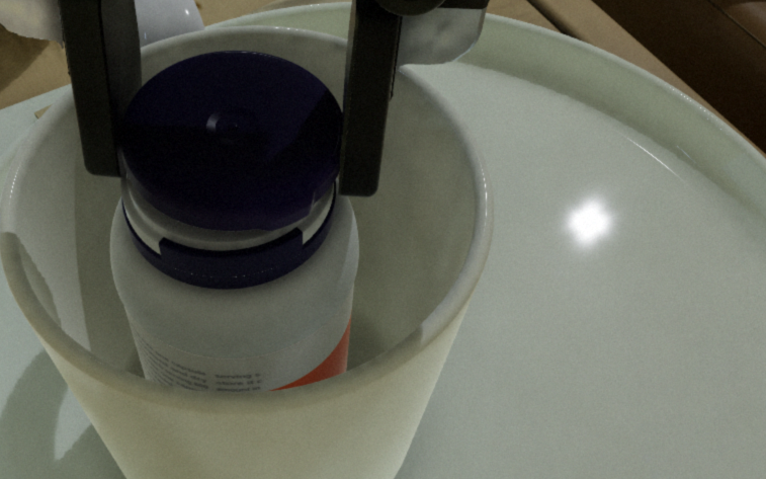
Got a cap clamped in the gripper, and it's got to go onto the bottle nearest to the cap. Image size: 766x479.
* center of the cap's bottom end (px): (235, 146)
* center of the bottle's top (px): (225, 163)
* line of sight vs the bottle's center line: 43°
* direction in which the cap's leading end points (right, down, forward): [0.01, 0.53, 0.85]
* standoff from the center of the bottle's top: 2.3 mm
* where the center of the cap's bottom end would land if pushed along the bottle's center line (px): (235, 155)

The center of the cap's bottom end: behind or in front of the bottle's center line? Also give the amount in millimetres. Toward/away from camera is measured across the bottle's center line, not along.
behind, 1.5 mm

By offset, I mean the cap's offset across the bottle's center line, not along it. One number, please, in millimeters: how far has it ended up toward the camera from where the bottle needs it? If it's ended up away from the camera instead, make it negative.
-1.5 mm

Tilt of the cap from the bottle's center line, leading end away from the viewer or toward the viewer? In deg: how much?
away, 1°
